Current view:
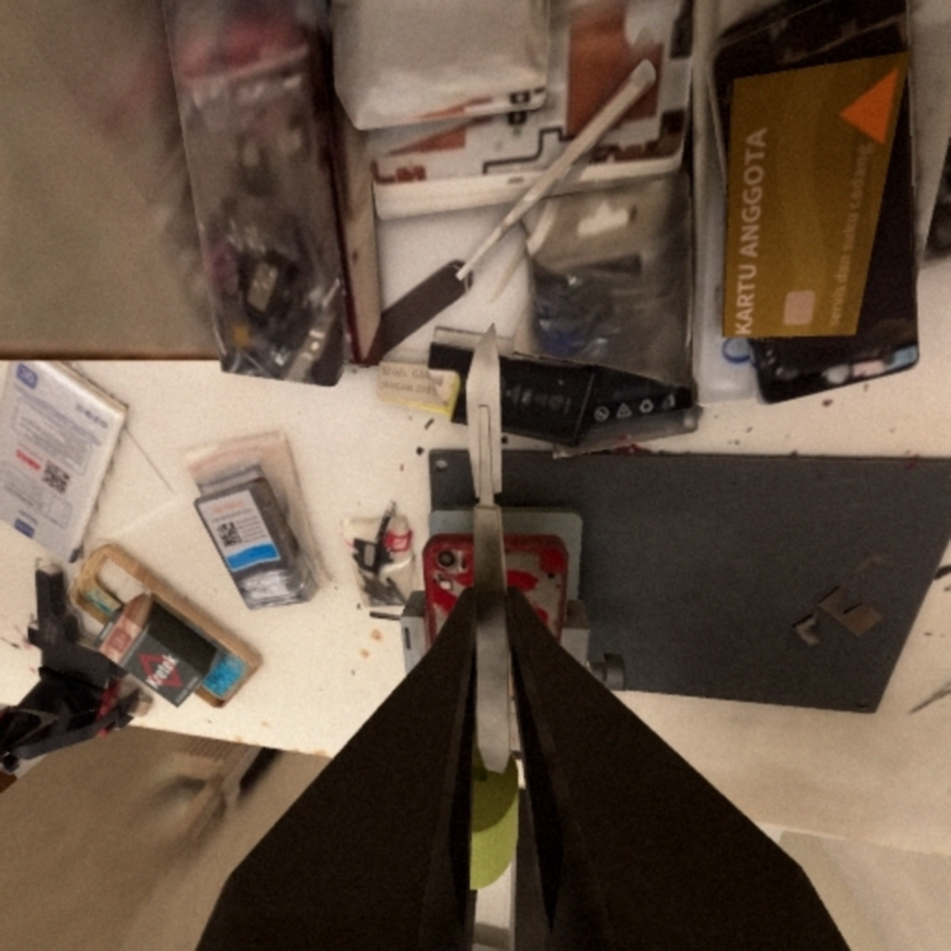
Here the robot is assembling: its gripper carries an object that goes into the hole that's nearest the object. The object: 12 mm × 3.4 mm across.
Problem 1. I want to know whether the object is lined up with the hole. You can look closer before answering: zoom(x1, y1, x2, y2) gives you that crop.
zoom(400, 630, 590, 820)
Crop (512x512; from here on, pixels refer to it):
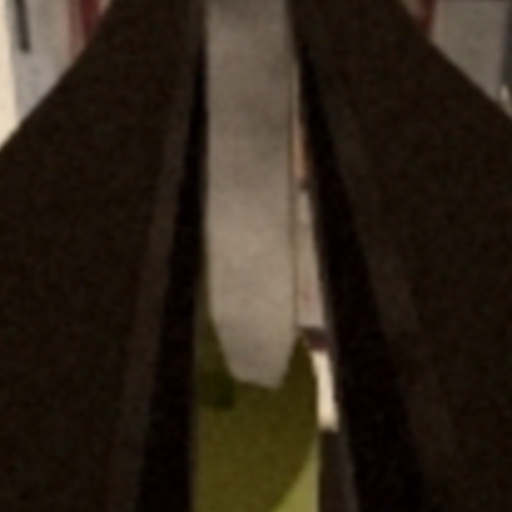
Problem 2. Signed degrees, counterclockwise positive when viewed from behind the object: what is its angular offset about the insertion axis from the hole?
-9
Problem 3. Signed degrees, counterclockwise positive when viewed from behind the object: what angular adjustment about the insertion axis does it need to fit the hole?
+9
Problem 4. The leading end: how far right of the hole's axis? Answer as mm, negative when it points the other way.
9.3
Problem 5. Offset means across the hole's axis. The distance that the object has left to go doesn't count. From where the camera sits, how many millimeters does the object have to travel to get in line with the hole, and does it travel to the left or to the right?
9.3 mm, to the left
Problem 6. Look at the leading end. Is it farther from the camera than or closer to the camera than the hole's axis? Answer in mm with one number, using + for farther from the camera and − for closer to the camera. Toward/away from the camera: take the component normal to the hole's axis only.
-3.7
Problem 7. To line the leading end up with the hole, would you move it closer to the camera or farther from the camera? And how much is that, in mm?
farther, 3.7 mm
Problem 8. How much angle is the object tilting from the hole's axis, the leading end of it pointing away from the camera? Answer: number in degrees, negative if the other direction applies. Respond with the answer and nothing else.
-1
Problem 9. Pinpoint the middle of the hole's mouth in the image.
x=189, y=387
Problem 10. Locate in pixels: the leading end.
x=257, y=374
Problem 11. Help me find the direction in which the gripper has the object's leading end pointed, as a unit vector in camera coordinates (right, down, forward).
[0.04, 0.96, 0.29]
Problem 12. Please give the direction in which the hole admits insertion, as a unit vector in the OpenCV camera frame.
[0.02, 0.95, 0.31]
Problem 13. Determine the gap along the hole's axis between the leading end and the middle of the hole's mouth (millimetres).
8.0 mm
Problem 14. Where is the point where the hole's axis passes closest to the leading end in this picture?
x=187, y=345
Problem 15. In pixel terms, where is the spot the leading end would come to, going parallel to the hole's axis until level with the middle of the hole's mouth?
x=257, y=415
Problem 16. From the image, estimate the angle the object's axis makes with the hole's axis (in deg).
2°
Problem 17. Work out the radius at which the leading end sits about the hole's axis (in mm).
10.0 mm
